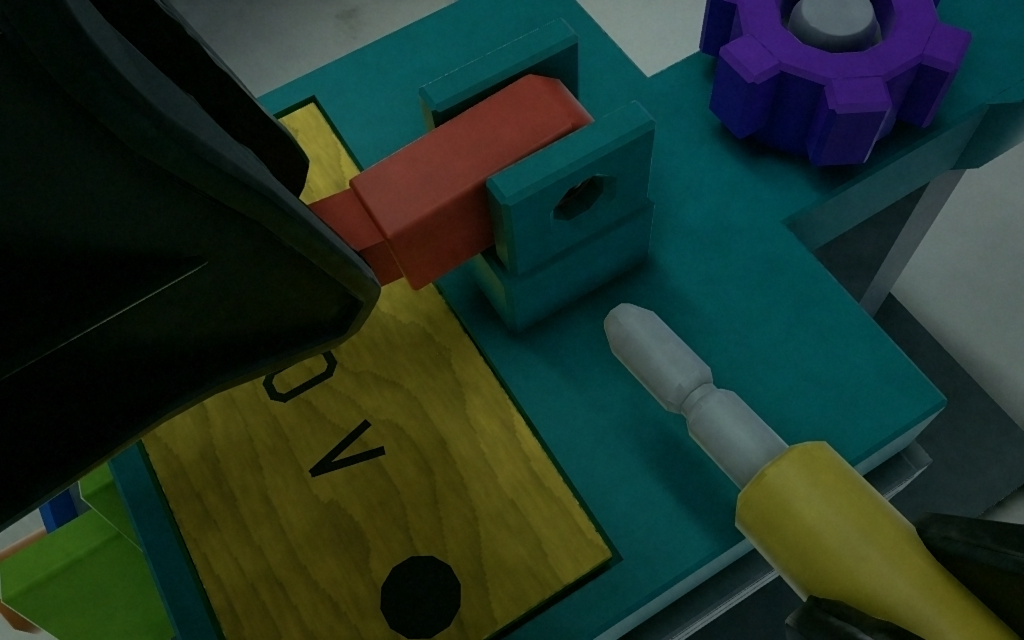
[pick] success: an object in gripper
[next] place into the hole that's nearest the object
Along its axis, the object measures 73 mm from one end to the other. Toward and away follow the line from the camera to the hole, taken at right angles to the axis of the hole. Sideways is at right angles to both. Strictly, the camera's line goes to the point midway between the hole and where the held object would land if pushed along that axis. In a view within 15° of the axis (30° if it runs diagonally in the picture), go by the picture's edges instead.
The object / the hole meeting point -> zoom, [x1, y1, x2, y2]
[380, 130, 790, 540]
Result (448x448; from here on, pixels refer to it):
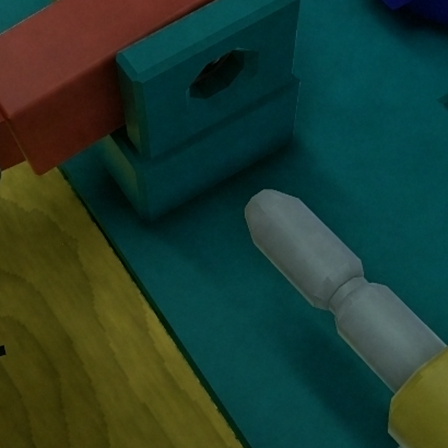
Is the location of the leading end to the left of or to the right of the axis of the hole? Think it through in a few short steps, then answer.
Leading end at (257, 202), hole at (222, 80)
Gap along the axis ≈ 18.9 mm
Pushed straight in, it lands at (186, 106)
Its miss has a component of 43.7 px left
Scale that way ≈ 6.84 px/mm
Offset = 43.7 / 6.84 = 6.4 mm
Answer: Left
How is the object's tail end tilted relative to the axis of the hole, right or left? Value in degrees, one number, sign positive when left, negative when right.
-7
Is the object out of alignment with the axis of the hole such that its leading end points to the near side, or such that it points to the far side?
Far side
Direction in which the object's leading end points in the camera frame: [-0.56, -0.64, 0.52]
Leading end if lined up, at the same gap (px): (295, 175)
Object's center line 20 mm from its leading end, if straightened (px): (342, 316)
